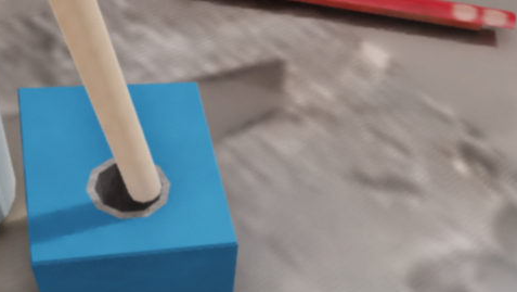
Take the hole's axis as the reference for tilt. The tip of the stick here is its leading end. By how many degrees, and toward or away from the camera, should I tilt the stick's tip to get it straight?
4 degrees, away from the camera.
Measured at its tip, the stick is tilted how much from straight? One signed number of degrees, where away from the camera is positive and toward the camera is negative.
-4°
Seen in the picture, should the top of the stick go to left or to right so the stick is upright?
right
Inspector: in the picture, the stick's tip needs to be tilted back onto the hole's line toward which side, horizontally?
Left
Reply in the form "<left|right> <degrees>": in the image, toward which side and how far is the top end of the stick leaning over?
left 13
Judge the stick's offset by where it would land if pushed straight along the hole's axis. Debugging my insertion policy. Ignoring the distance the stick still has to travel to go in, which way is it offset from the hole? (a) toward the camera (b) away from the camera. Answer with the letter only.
a
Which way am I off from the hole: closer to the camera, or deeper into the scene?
Closer to the camera.
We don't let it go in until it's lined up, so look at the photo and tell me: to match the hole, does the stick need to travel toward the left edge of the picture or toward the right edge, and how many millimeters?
Toward the left edge, 2.5 mm
